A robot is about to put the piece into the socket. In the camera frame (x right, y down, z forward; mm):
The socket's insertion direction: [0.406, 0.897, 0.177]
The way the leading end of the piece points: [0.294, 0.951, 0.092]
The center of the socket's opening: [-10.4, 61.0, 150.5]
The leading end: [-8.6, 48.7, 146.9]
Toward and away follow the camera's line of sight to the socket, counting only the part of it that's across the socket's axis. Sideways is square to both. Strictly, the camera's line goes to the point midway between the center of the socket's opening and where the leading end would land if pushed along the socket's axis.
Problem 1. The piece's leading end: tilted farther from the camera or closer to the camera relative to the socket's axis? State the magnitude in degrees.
Closer, 3 degrees
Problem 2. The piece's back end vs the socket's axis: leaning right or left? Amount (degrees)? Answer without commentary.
Right, 8 degrees
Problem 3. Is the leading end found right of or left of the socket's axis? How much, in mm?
Right, 6.2 mm
